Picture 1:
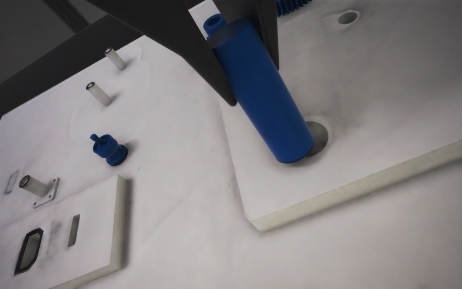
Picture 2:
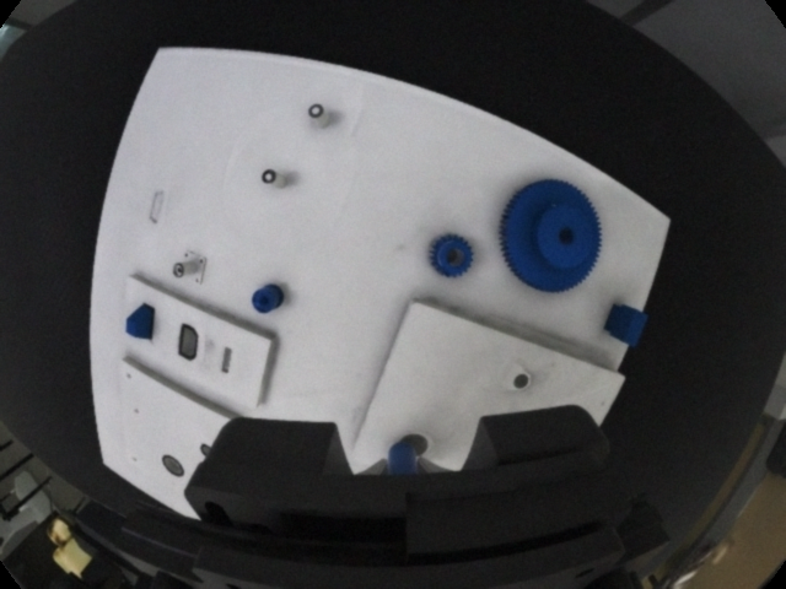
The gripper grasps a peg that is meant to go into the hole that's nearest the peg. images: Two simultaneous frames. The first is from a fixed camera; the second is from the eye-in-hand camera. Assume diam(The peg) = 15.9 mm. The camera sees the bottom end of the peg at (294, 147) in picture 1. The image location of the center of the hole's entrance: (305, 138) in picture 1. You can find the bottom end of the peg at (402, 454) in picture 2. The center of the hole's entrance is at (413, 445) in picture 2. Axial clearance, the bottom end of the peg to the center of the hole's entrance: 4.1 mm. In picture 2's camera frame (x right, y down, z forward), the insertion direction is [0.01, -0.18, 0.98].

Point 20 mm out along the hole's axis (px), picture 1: (291, 105)
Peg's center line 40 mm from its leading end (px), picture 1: (241, 59)
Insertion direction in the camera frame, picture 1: [0.41, 0.56, 0.72]
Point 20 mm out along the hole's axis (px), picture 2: (414, 467)
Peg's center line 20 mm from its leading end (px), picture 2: (402, 469)
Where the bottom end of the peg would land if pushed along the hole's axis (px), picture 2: (401, 449)
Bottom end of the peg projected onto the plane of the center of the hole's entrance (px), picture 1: (297, 153)
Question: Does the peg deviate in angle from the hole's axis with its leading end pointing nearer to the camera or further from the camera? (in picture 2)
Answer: Further
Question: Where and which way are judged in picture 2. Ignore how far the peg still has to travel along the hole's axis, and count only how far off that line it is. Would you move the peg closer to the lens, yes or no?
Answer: Yes
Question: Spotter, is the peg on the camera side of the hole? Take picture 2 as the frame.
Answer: No
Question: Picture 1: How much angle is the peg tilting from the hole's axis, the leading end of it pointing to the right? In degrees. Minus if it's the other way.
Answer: 5
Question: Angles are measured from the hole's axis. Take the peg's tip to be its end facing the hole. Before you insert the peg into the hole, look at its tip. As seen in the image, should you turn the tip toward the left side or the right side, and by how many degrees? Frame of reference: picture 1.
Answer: The left side, 5 degrees
